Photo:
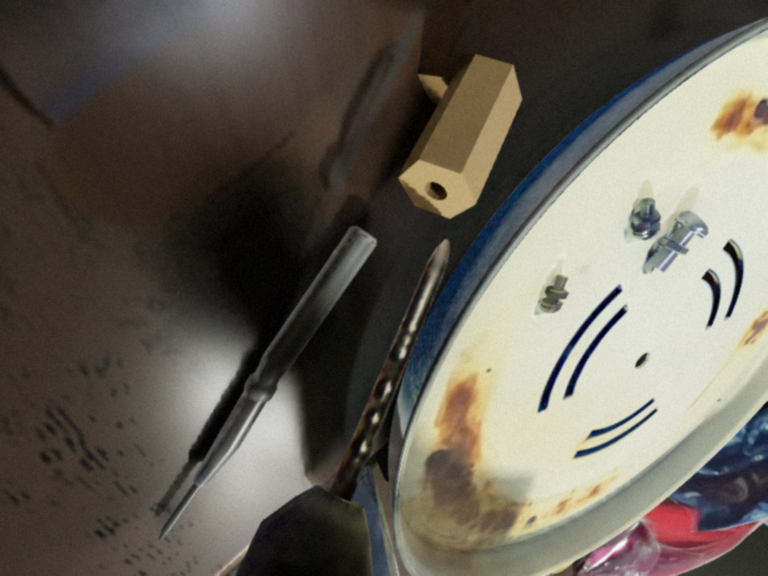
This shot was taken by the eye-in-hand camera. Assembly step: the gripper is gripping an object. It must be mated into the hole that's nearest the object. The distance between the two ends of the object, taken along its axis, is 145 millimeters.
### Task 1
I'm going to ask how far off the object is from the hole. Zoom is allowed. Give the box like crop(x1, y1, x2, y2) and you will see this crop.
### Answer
crop(290, 140, 550, 400)
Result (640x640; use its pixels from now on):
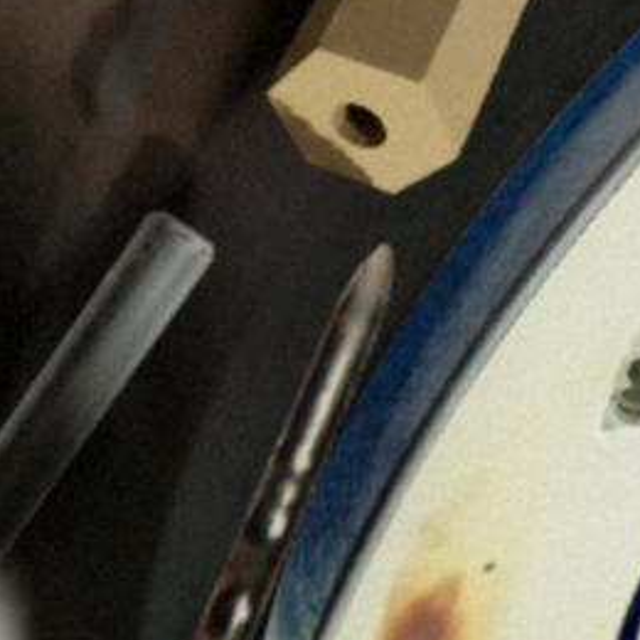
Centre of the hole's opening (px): (358, 126)
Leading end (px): (386, 248)
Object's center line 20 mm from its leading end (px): (301, 445)
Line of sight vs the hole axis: 52.7 degrees
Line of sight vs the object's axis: 58.3 degrees
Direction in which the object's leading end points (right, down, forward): [0.40, -0.84, 0.37]
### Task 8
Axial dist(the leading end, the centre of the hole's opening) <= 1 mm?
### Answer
No
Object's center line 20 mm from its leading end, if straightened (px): (297, 443)
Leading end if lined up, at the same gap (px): (340, 162)
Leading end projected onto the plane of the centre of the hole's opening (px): (402, 214)
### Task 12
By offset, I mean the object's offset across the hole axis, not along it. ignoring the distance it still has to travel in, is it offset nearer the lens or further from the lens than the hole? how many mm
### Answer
further from the lens, 8.8 mm
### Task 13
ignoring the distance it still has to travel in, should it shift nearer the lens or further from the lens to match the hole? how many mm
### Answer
nearer the lens, 8.8 mm
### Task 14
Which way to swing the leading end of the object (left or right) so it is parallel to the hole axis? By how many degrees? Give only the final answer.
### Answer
1.0 degrees right
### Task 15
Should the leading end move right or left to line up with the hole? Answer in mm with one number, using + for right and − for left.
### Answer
-6.6
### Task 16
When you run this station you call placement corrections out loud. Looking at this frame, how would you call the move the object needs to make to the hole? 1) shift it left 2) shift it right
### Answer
1
